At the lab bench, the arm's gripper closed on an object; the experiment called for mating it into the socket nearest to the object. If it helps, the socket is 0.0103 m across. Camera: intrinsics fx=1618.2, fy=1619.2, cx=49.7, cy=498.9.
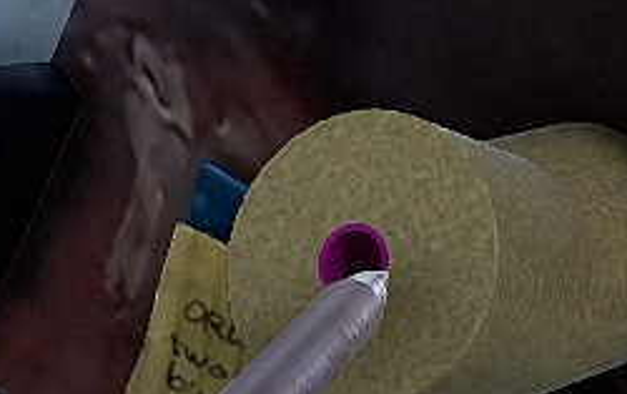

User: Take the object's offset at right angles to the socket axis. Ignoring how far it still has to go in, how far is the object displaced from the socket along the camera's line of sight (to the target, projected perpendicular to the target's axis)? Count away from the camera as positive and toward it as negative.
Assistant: -8 mm
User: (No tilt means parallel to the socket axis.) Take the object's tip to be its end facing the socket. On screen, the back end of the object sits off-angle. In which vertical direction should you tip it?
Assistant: Up
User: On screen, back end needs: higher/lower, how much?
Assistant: Higher, 18°
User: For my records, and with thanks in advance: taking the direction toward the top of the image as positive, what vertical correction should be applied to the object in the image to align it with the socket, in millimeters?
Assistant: +1 mm
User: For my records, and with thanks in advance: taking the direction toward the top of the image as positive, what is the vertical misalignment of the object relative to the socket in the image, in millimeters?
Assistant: -1 mm
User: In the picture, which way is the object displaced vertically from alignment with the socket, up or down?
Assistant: Down
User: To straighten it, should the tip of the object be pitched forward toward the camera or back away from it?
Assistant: The tip should be pitched forward toward the camera.
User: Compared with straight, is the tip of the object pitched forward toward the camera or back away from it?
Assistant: The tip is pitched back away from the camera.
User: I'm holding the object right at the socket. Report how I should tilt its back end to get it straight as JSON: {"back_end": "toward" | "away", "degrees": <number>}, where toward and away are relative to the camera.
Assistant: {"back_end": "away", "degrees": 17}
